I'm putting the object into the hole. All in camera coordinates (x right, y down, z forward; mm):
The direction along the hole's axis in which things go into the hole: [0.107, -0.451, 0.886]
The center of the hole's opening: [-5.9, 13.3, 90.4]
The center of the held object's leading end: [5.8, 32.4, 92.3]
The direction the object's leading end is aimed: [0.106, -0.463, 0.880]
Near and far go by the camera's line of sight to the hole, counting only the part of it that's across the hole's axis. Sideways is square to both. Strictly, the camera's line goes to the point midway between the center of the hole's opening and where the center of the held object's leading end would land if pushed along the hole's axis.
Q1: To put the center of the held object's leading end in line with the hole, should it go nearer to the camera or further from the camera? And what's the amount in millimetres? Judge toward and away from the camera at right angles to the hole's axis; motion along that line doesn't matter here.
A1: nearer, 16.3 mm
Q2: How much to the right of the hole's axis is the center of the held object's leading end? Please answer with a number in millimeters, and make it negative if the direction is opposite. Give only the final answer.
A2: 14.4
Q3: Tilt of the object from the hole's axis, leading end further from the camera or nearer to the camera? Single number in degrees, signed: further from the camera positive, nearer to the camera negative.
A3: -1
